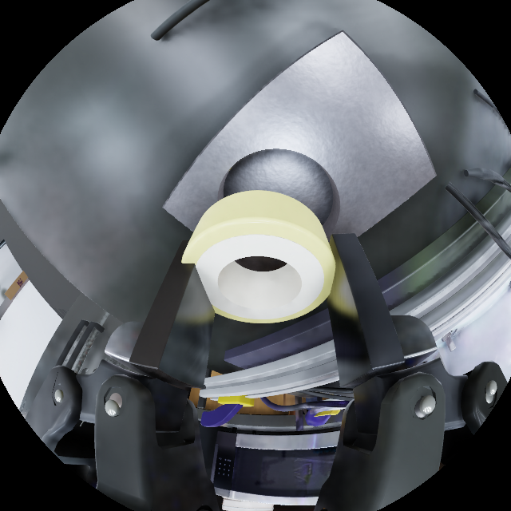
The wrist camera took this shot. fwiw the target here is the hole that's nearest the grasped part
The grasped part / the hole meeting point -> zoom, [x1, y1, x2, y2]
[120, 40, 380, 300]
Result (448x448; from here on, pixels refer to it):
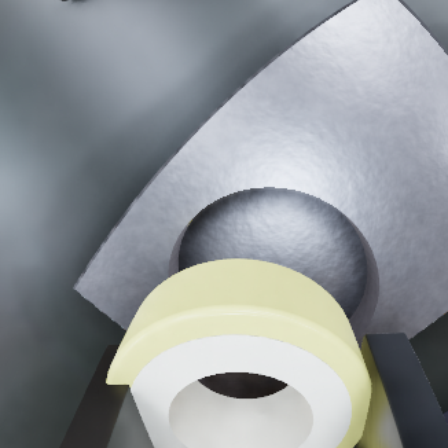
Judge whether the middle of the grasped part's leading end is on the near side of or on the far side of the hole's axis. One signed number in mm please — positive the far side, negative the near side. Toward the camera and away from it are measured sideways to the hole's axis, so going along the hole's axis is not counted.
8.6
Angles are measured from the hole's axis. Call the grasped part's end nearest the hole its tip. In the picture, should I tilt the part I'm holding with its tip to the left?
No
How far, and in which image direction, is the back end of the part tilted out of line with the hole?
4° to the right
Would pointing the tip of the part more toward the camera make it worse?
Yes
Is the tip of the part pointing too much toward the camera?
Yes
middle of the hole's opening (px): (275, 289)
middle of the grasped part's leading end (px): (244, 358)
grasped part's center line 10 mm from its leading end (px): (245, 395)
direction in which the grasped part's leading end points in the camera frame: [0.01, -0.63, 0.77]
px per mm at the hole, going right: 4.8
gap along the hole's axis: 12.8 mm
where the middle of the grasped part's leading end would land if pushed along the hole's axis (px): (247, 325)
